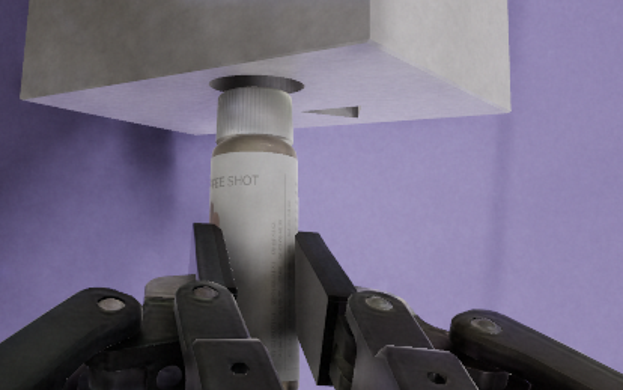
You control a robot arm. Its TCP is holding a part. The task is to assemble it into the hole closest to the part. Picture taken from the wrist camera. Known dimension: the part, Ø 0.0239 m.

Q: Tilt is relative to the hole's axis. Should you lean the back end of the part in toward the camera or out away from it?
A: away
